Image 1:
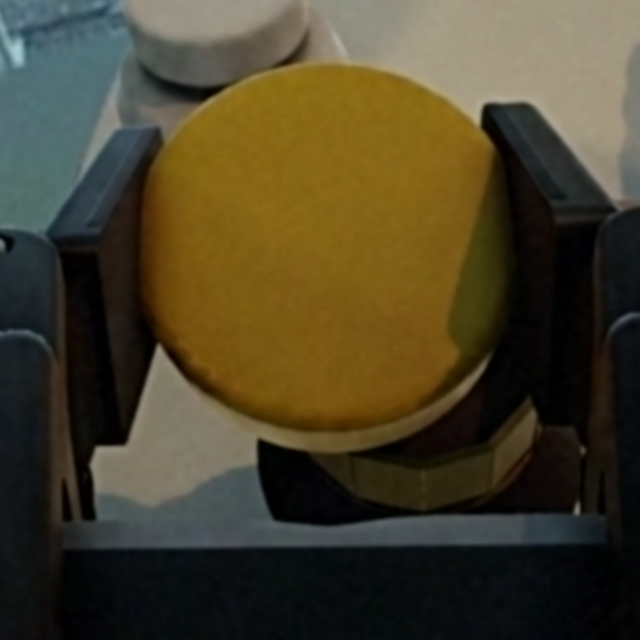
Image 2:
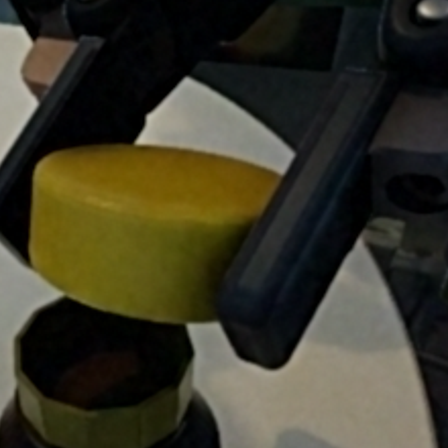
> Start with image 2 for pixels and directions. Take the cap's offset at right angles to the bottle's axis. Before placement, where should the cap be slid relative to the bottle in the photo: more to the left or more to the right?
It should be slid more to the left.
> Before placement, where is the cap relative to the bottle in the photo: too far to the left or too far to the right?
It's too far to the right.
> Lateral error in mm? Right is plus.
9.7 mm
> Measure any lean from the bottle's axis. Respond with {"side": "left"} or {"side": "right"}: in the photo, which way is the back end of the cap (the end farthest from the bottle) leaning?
{"side": "right"}
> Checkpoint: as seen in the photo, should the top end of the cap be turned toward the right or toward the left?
left
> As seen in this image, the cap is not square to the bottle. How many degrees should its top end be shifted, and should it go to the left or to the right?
8 degrees, to the left
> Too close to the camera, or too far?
Too close.
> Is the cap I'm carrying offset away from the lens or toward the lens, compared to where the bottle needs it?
It's offset toward the lens.
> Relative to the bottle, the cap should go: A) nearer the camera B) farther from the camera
B
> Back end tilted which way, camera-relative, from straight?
Away from the camera.
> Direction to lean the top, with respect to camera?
Toward the camera.
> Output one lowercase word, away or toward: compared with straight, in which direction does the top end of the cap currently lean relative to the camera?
away
